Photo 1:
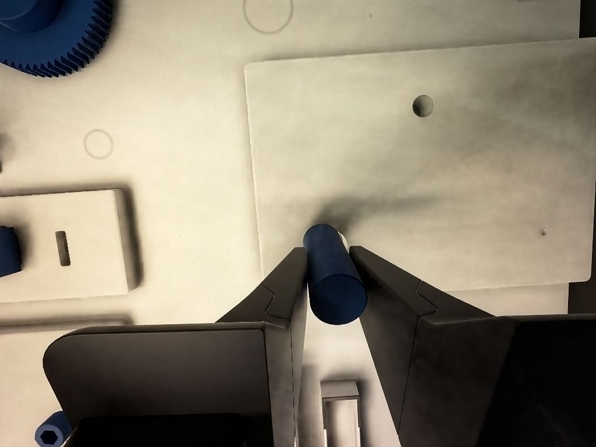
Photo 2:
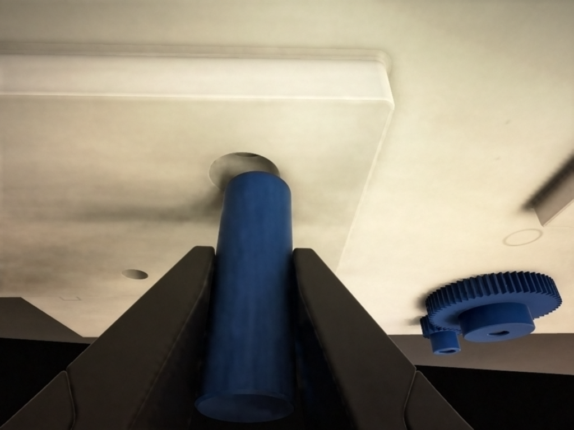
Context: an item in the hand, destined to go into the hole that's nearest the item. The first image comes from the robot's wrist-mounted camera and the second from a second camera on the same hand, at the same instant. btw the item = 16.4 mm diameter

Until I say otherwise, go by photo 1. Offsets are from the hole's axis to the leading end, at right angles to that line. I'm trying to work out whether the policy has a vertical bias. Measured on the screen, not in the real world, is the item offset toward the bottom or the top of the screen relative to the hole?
Top
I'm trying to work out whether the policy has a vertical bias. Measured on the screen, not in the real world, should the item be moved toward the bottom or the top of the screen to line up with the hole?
Bottom
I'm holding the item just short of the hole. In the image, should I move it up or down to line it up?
down
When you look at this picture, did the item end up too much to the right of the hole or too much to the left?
left
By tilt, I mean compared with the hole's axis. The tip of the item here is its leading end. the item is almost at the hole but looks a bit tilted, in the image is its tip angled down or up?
its tip is angled up.
